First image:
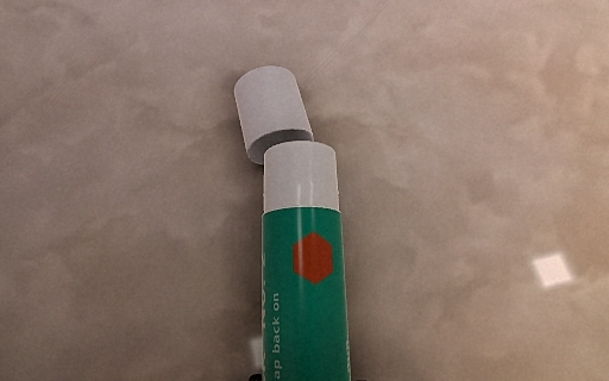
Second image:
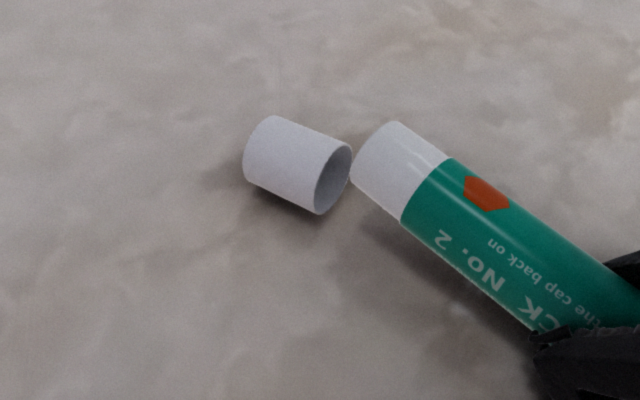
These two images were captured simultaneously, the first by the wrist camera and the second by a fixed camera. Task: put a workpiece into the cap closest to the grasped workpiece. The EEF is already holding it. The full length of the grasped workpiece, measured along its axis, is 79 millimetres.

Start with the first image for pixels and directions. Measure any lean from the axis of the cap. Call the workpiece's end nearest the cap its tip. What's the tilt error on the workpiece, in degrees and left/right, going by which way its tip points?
13° right
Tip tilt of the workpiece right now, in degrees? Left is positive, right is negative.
-13°
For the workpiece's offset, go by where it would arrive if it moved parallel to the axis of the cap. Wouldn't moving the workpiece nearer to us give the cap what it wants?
No
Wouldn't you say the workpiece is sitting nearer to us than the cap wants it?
Yes
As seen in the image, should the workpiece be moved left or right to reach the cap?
Left
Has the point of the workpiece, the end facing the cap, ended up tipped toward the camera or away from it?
Toward the camera
